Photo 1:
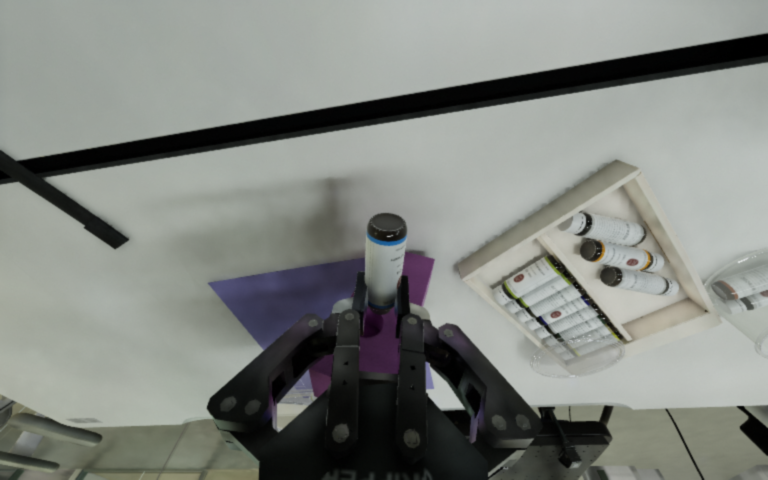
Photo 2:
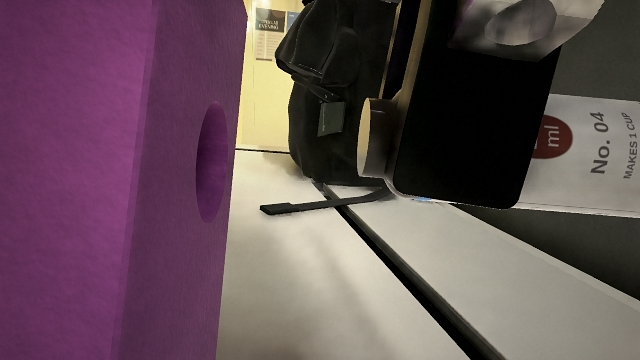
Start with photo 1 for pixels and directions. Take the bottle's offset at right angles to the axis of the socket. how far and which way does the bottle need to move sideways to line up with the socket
10.1 mm left

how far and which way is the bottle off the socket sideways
10.1 mm right

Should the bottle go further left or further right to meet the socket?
left

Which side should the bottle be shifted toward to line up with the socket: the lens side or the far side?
the far side

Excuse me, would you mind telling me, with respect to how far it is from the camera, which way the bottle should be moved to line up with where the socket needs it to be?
Farther from the camera

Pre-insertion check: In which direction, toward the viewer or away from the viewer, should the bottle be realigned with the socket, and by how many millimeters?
Away from the viewer, 10.0 mm
